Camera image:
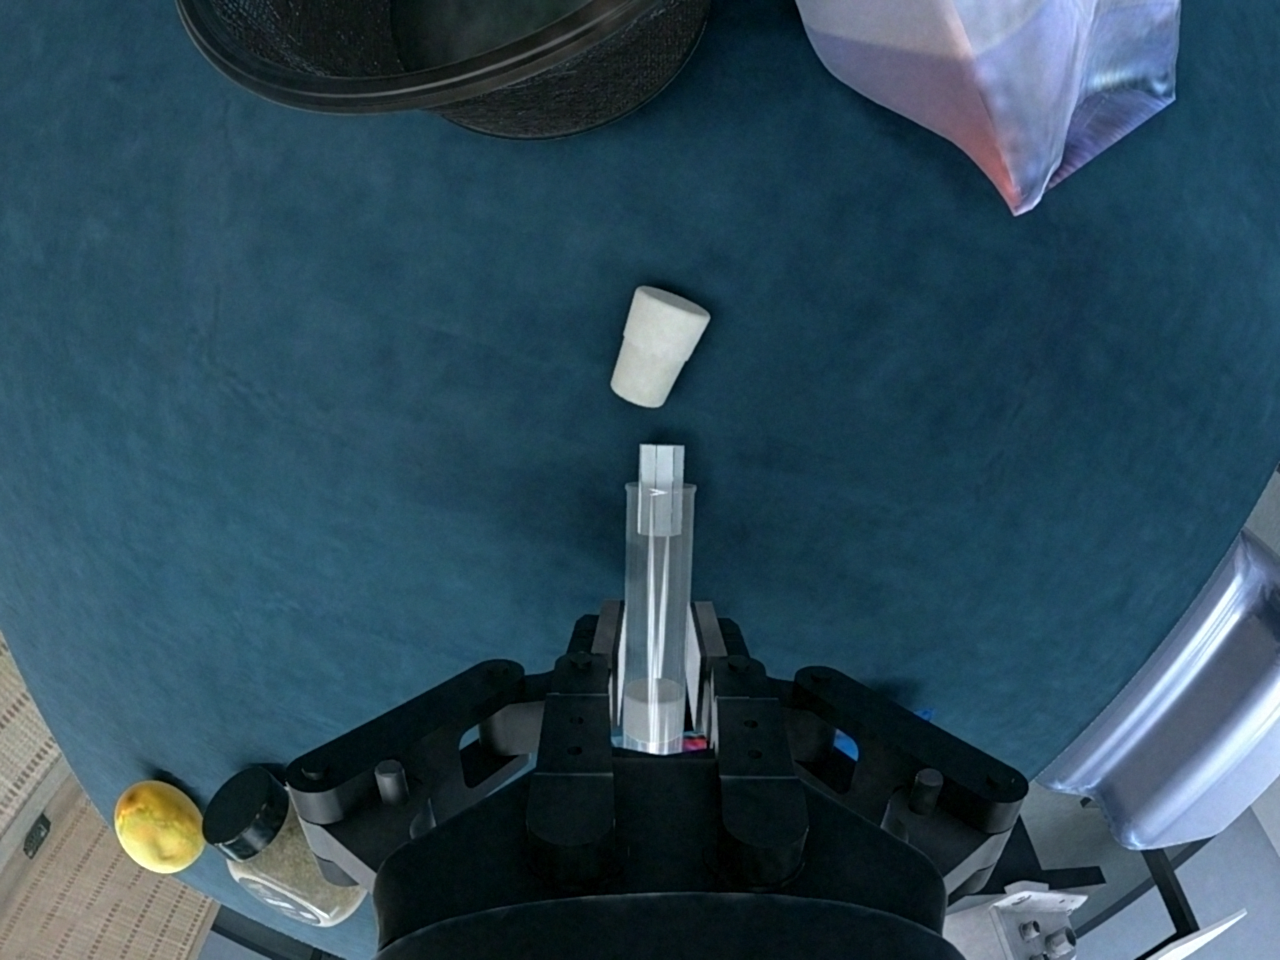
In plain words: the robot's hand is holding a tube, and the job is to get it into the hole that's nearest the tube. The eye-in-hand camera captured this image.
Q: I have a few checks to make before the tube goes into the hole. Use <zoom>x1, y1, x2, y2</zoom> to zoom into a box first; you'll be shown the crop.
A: <zoom>550, 290, 860, 600</zoom>
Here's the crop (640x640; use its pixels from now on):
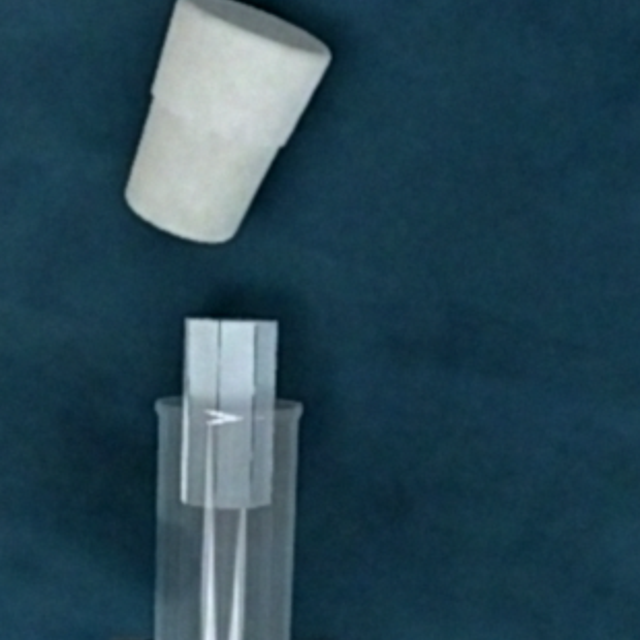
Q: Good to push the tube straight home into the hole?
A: No. Tilt the tube's tail end 21 degrees to the left and 21 degrees away from the viewer, pivoting on its leading end. Move the tube 1.15 cm to the left and 0.34 cm toward the viewer. Then slide it straight in.
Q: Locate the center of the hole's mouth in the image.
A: (178, 216)
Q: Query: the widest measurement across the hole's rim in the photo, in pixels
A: 101 px
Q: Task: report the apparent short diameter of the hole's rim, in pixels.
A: 33 px
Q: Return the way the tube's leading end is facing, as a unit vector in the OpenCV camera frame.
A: [0.02, -1.00, -0.09]
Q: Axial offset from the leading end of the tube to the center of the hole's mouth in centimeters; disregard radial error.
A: 1.18 cm
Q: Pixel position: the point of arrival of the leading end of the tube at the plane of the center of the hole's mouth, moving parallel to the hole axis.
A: (264, 242)
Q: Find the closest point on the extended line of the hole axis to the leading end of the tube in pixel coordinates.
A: (146, 295)
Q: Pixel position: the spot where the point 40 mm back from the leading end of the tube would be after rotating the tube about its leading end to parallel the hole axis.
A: (130, 549)
